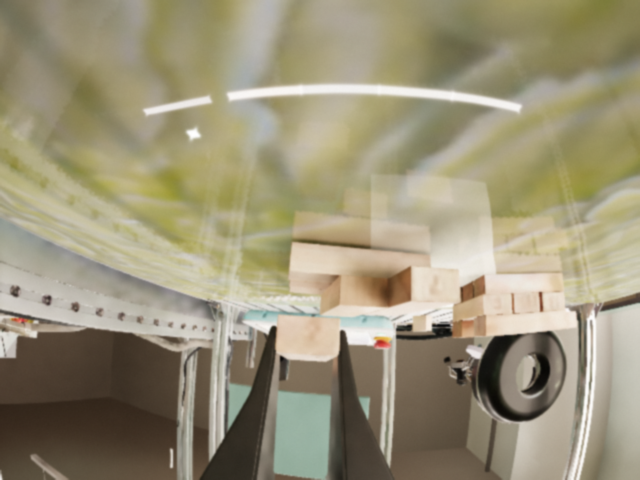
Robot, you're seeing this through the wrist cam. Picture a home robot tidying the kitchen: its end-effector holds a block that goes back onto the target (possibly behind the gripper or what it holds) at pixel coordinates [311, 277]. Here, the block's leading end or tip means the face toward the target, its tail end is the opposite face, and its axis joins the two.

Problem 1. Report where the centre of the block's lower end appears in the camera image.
(308, 329)
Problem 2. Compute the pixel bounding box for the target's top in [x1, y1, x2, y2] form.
[287, 270, 340, 283]
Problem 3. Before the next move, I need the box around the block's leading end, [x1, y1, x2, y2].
[277, 314, 340, 338]
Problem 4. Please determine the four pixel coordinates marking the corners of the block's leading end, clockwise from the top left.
(277, 314), (340, 317), (327, 338), (288, 336)
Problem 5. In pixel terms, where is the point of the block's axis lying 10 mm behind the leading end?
(307, 348)
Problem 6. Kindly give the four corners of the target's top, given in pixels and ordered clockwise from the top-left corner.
(288, 270), (340, 275), (331, 283), (287, 279)
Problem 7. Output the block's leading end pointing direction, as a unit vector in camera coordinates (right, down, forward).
[0.05, -0.90, 0.42]
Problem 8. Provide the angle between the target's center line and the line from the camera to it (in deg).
79
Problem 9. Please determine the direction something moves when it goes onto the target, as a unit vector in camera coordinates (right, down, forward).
[0.06, -0.95, 0.32]
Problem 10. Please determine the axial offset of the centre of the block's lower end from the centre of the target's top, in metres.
0.0269
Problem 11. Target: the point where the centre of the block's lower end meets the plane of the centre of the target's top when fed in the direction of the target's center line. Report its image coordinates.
(311, 277)
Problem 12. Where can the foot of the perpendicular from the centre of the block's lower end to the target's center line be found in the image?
(308, 329)
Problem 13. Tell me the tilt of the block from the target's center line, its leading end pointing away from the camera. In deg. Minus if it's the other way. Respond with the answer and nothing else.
7
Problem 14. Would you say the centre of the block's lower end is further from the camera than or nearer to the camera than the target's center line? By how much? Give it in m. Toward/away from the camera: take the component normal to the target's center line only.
Can't tell exactly from this view: somewhere between 0.0020 m nearer and 0.0100 m further. I'd look again from closer, or from another side.
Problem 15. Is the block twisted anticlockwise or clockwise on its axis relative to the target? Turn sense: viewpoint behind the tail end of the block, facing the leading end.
Anticlockwise
